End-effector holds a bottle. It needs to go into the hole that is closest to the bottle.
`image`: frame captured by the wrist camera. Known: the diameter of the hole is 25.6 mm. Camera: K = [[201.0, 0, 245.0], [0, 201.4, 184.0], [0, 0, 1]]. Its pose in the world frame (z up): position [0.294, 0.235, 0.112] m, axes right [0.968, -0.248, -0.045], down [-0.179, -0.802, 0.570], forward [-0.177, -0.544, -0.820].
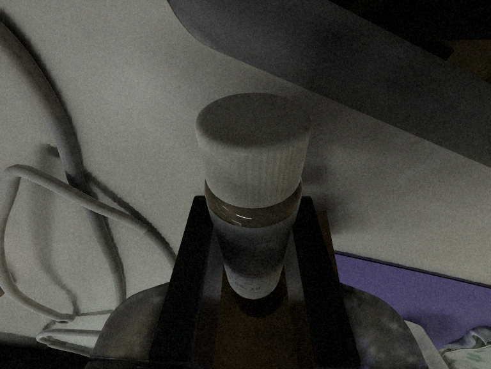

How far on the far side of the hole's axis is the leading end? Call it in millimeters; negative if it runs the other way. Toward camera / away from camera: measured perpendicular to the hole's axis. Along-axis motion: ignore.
1.0
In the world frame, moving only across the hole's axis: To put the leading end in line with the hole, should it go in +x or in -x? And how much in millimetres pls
0.2 mm +x
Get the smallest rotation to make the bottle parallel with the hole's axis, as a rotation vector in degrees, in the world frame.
[-12, 0, 13]
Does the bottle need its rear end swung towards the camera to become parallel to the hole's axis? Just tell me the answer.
No
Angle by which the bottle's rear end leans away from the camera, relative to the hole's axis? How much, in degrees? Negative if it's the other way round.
-16
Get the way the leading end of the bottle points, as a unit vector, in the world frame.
[-0.22, -0.95, -0.21]
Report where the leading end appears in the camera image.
(253, 272)
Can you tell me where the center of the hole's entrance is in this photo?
(259, 288)
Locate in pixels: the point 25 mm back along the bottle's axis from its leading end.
(253, 247)
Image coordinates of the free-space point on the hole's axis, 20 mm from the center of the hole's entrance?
(249, 264)
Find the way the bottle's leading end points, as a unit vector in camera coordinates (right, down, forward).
[0.03, 0.68, 0.73]
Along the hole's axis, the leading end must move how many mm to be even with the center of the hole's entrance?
12.5 mm
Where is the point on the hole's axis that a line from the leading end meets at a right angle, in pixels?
(253, 274)
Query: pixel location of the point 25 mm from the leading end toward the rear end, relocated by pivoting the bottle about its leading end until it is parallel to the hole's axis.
(238, 236)
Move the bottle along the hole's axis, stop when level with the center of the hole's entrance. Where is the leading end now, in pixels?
(259, 286)
